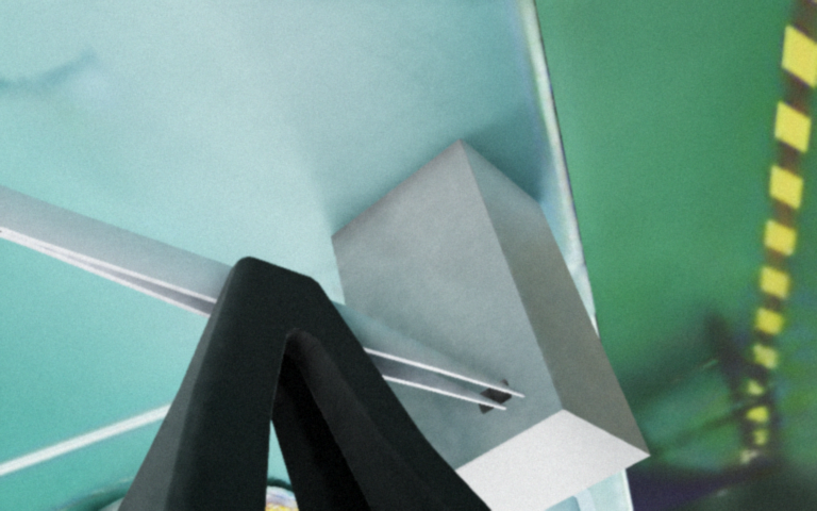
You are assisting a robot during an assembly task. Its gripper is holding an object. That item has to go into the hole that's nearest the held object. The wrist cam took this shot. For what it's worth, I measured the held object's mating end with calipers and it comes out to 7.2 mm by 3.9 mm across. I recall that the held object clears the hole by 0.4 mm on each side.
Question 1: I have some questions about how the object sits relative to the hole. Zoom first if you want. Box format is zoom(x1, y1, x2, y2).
zoom(350, 251, 610, 511)
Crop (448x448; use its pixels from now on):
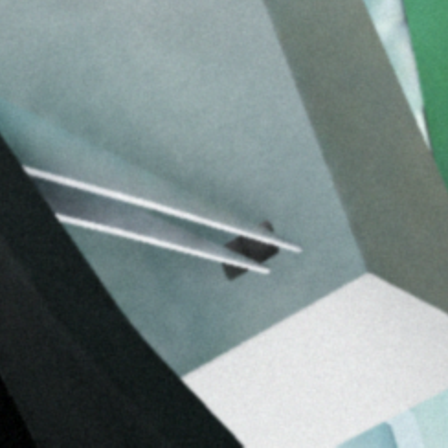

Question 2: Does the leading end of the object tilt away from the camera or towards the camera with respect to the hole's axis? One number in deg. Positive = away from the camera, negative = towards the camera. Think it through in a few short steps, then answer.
Leading end at (283, 259)
30 mm back along its center line: (88, 186)
If it were straight, that would be at (124, 179)
The difference has a component of 32.7 px away from the camera
At about 7.12 px/mm, that's 32.7 / 7.12 = 4.6 mm
Its back end leans asin(4.6 / 30) = 9° that way, so its leading end points towards the camera
=> -9

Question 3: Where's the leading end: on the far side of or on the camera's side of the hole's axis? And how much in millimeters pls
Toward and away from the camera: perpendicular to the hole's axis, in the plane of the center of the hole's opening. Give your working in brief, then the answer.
Leading end at (283, 259), hole at (248, 250)
Gap along the axis ≈ 2.9 mm
Pushed straight in, it lands at (297, 266)
Its miss has a component of 51.0 px towards the camera
Scale that way ≈ 6.92 px/mm
Offset = 51.0 / 6.92 = 7.4 mm
=> 7.4 mm to the camera's side

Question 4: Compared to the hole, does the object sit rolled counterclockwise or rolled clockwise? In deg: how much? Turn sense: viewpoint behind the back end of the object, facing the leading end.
3 degrees clockwise

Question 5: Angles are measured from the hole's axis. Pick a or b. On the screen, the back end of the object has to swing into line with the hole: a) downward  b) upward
b

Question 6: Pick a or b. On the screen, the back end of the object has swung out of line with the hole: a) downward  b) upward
a
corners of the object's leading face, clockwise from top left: (264, 268), (302, 244), (303, 250), (265, 275)
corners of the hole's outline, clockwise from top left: (217, 249), (269, 217), (281, 251), (227, 282)
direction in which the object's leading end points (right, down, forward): [0.74, 0.35, 0.57]
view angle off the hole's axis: 37 degrees
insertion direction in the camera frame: [0.62, 0.39, 0.68]
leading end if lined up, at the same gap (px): (234, 243)
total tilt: 10 degrees
